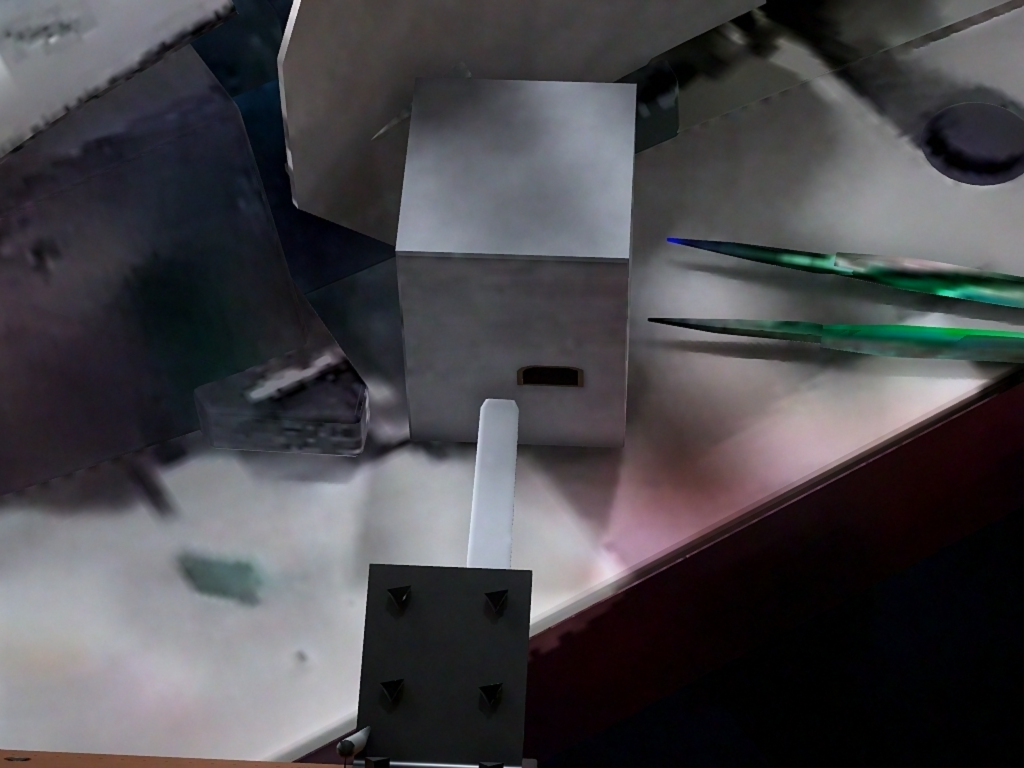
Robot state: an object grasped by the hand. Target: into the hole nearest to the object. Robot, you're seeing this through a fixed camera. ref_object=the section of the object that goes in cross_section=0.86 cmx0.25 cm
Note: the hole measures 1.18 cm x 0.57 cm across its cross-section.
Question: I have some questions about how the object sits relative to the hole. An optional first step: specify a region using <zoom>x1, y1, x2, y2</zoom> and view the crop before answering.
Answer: <zoom>320, 300, 600, 580</zoom>
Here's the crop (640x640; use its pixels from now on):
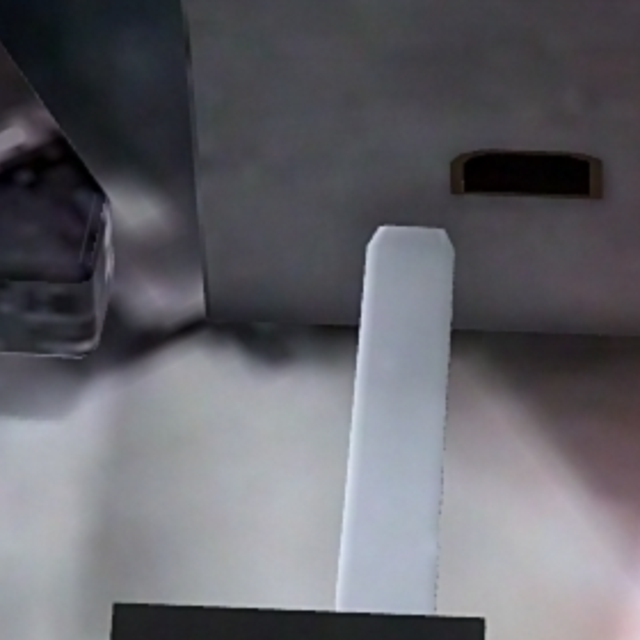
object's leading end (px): (412, 230)
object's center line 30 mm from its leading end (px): (393, 539)
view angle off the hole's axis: 51.1°
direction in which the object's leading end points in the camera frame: [0.05, -0.92, 0.38]
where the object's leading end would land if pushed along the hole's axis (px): (417, 156)
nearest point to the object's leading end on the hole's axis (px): (521, 247)
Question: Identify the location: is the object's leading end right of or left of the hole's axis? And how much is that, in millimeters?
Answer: left, 10.1 mm
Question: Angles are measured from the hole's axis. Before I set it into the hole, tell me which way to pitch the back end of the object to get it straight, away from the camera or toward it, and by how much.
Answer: Toward the camera by 16.4°
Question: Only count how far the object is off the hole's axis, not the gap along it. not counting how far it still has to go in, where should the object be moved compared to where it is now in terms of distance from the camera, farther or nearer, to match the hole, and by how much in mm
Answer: farther, 1.3 mm
